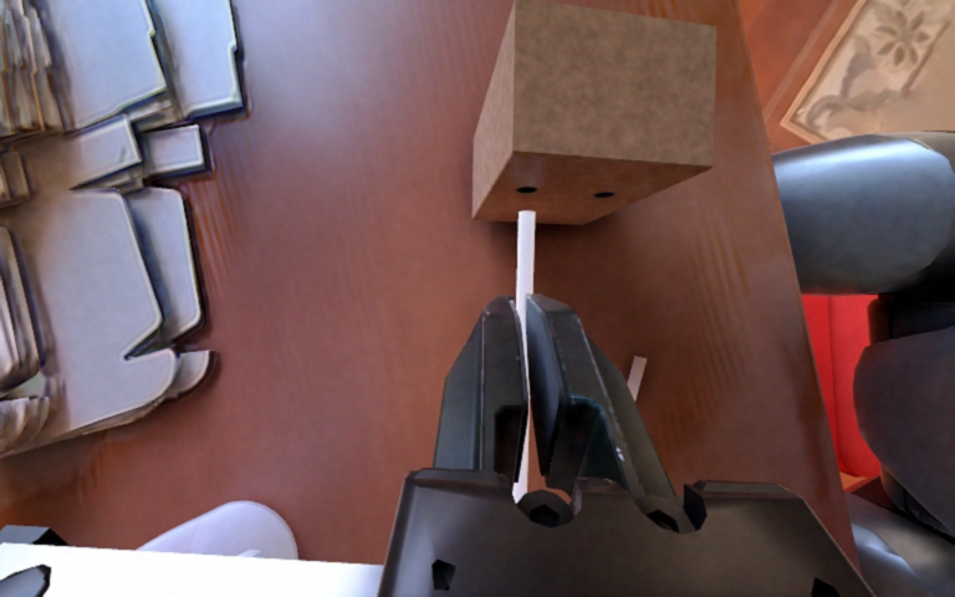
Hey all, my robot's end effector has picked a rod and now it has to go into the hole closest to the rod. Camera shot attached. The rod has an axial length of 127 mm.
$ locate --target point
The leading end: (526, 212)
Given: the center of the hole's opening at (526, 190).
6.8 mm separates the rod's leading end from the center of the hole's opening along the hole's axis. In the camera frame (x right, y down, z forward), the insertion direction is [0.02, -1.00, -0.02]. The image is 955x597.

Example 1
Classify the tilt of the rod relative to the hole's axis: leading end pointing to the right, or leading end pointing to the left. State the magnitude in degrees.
0 degrees

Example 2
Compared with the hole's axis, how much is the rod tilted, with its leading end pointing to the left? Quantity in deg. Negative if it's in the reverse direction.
0

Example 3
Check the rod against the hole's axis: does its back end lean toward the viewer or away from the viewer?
away

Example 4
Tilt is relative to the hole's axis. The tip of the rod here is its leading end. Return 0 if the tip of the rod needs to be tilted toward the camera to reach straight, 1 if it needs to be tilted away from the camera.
1
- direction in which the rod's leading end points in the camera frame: [0.01, -1.00, -0.09]
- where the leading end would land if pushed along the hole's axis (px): (527, 190)
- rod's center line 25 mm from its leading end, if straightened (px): (525, 292)
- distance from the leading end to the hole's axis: 0.3 mm
